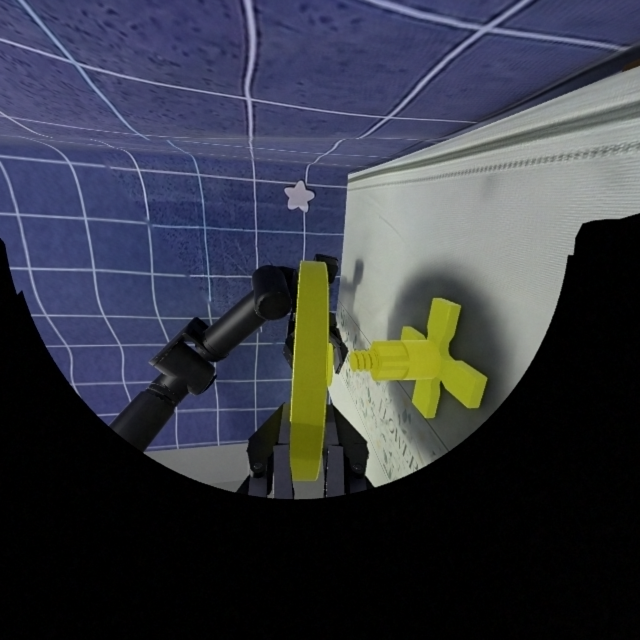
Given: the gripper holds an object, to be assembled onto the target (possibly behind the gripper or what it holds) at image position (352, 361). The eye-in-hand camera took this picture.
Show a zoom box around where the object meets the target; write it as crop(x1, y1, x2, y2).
crop(290, 310, 390, 410)
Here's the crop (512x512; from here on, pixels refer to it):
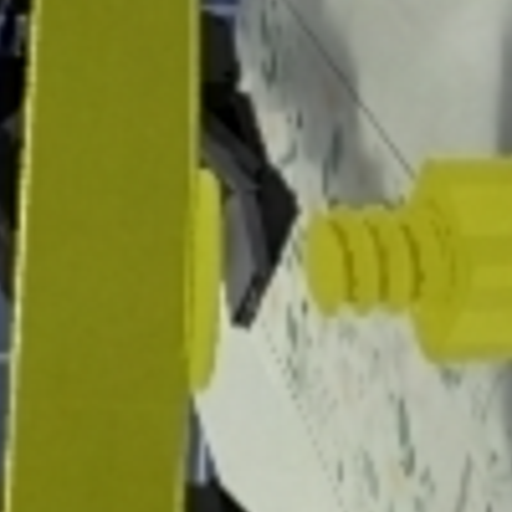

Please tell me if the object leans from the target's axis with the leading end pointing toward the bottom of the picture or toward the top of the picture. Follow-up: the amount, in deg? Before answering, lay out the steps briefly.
Leading end at x=209, y=280
30 mm back along its center line: x=50, y=273
If it were straight, that would be at x=51, y=284
The difference has a component of 11.2 px toward the top of the picture
At about 5.43 px/mm, that's 11.2 / 5.43 = 2.1 mm
Its back end leans asin(2.1 / 30) = 4° that way, so its leading end points toward the bottom of the picture
=> down, 4 degrees

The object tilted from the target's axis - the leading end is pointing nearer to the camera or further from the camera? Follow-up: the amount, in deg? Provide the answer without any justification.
nearer, 7 degrees

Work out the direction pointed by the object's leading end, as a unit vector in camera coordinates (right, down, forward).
[1.00, 0.05, 0.07]

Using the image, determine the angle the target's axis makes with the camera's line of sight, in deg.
72 degrees

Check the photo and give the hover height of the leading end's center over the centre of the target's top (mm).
23.7 mm

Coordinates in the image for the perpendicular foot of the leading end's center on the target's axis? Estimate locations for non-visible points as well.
x=202, y=266

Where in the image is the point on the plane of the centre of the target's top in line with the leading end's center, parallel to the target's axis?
x=328, y=276
